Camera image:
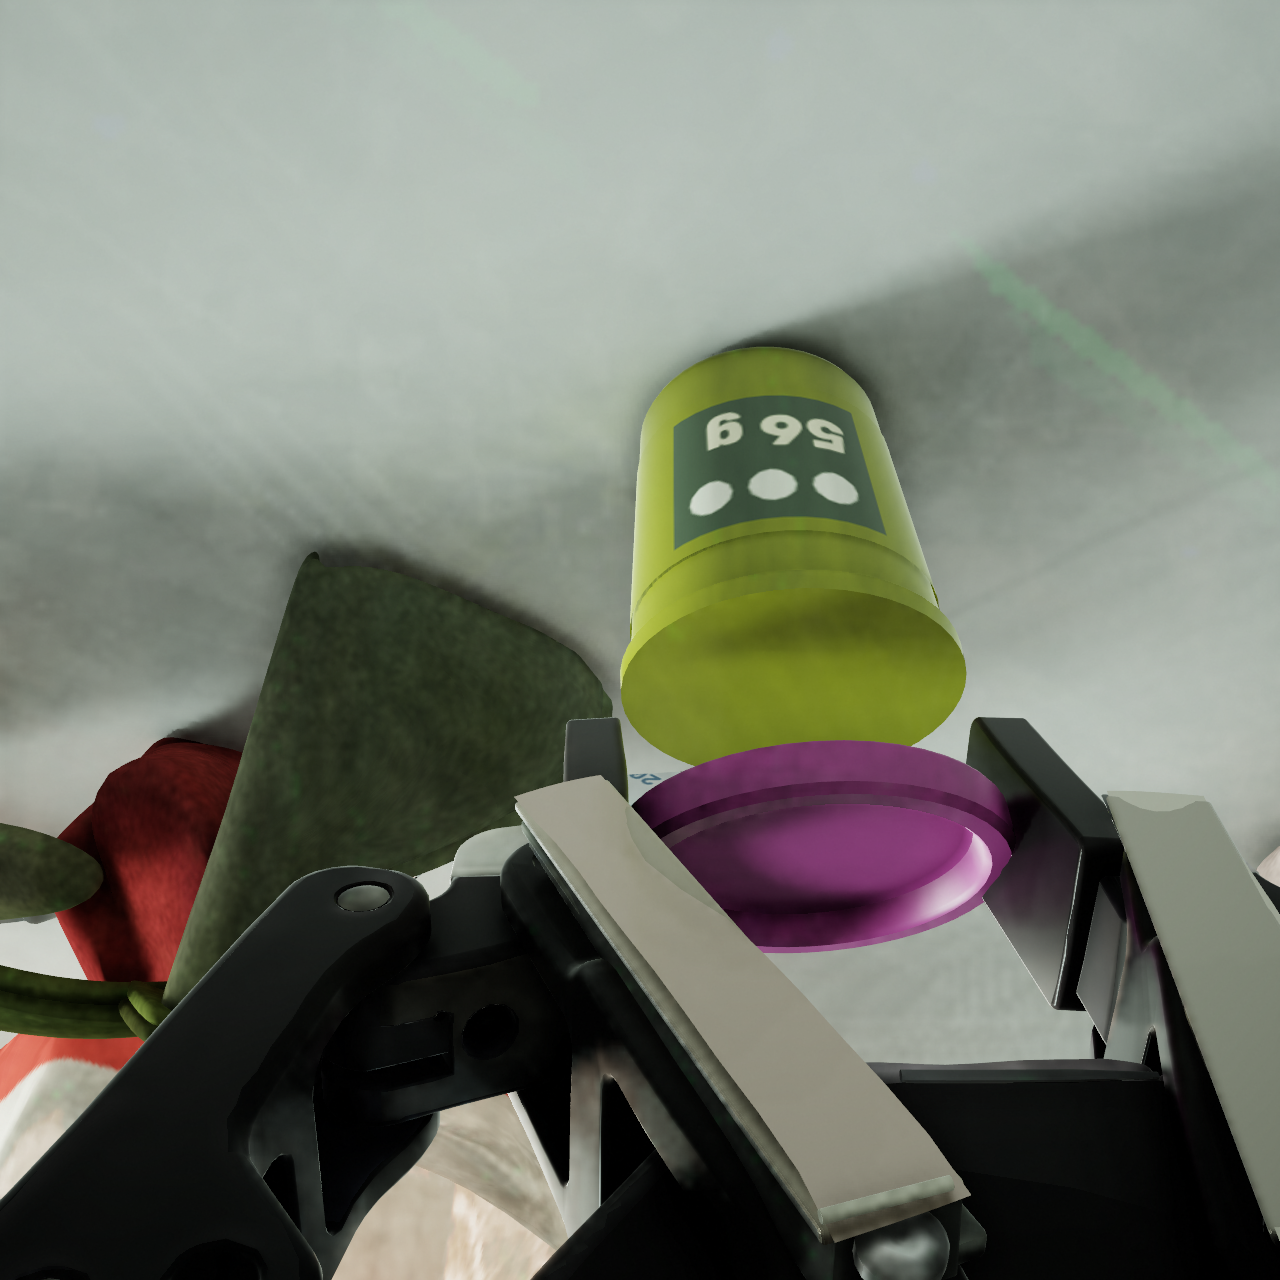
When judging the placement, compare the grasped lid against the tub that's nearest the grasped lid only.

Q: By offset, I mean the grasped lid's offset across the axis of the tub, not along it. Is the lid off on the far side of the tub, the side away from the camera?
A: Yes
